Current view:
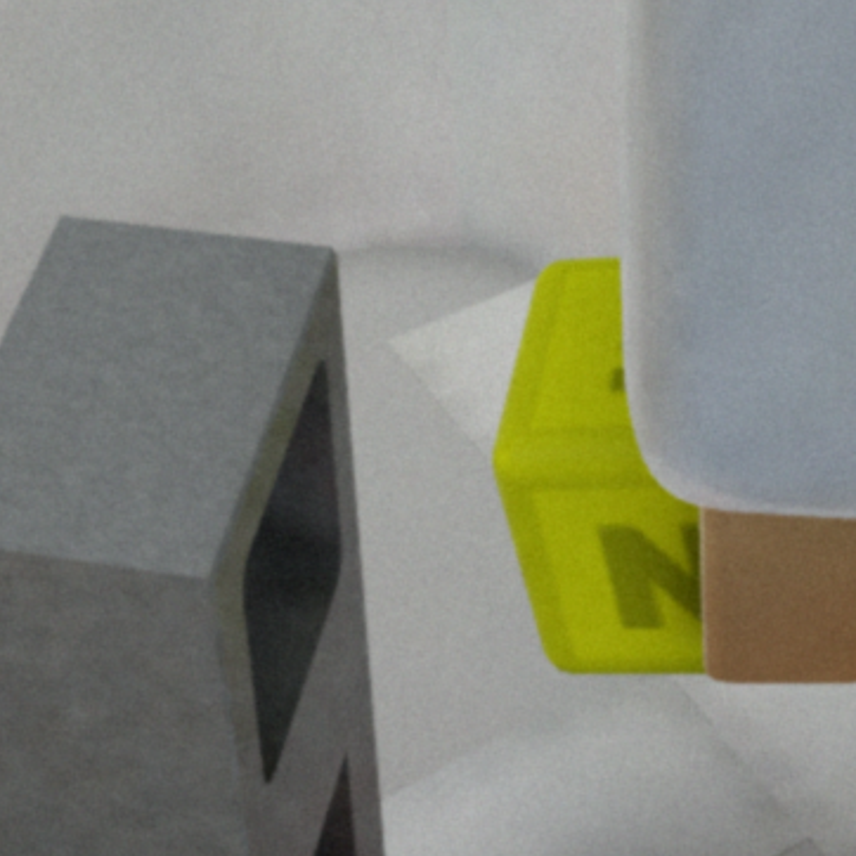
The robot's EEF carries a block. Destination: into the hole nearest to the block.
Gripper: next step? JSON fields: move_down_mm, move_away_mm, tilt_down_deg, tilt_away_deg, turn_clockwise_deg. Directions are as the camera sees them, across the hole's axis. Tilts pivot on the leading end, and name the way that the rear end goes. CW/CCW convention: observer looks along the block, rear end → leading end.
{"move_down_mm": 15.4, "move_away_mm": 8.3, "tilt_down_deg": 8, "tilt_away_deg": 7, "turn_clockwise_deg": -1}
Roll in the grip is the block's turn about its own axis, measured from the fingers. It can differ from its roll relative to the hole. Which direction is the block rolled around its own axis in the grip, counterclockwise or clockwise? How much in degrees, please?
clockwise, 1 degree
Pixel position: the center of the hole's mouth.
(295, 570)
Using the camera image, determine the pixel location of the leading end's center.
(539, 465)
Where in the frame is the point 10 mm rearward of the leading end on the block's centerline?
(627, 463)
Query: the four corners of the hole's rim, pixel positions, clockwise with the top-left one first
(324, 345), (343, 566), (266, 798), (240, 576)
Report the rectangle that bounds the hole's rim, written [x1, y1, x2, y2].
[240, 345, 343, 798]
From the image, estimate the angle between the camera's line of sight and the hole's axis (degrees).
77 degrees
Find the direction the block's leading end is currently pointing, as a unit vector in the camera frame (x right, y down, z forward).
[-0.94, 0.05, 0.33]
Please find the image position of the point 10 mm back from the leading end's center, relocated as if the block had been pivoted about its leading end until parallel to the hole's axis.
(628, 477)
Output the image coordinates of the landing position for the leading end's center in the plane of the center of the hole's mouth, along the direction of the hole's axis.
(297, 434)
